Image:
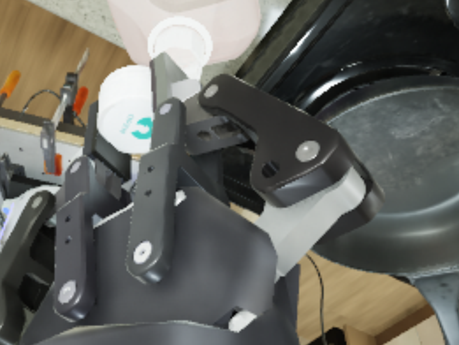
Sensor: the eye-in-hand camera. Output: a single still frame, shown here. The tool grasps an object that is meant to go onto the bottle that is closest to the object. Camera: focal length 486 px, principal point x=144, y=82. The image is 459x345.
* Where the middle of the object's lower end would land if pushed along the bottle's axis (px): x=143, y=65
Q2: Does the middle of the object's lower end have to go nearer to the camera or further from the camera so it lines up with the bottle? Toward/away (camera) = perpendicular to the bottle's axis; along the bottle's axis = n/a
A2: Nearer
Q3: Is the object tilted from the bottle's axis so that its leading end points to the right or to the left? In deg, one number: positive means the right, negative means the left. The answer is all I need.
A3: -8
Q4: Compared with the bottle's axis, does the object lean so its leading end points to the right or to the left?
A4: Left
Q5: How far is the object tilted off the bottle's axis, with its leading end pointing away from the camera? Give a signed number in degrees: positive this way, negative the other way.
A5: 2
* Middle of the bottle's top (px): x=177, y=66
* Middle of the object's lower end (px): x=136, y=95
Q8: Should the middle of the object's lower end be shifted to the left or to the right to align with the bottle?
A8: Right
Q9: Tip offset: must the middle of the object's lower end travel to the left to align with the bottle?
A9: No
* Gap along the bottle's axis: 25 mm
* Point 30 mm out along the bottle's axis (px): x=172, y=104
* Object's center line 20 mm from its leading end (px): x=136, y=123
